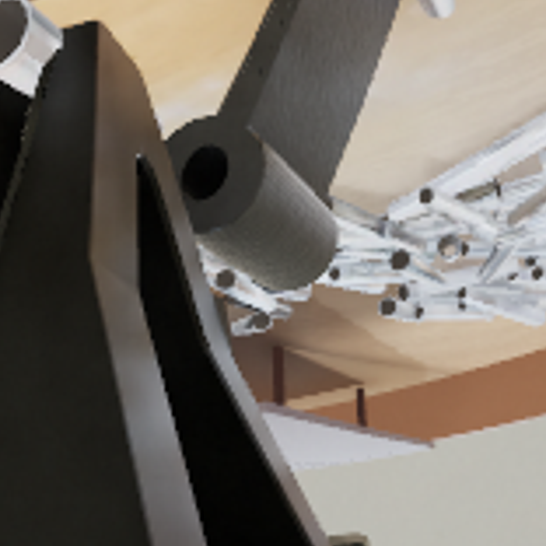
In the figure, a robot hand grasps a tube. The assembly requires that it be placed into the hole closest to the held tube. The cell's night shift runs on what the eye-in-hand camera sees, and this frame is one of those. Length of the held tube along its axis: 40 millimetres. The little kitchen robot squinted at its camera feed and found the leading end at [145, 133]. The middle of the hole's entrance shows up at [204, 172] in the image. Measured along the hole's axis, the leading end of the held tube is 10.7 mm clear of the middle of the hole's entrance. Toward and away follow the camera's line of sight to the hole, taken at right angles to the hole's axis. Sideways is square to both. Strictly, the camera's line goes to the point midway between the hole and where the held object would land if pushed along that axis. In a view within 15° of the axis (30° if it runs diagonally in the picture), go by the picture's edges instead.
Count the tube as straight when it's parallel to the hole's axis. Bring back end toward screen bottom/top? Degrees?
Toward screen top, 2°
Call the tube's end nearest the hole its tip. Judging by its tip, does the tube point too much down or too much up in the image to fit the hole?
up
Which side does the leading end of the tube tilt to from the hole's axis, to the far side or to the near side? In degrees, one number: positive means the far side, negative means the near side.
10
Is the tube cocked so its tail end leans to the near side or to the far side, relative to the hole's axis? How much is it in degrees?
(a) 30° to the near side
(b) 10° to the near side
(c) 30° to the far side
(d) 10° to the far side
b
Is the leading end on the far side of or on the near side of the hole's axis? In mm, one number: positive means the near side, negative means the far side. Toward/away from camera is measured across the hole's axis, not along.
-5
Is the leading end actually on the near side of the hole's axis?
No
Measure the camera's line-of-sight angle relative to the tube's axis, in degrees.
26°
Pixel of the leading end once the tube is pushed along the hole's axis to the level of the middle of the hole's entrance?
[178, 160]
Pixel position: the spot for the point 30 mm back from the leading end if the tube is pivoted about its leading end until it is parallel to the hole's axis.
[23, 32]
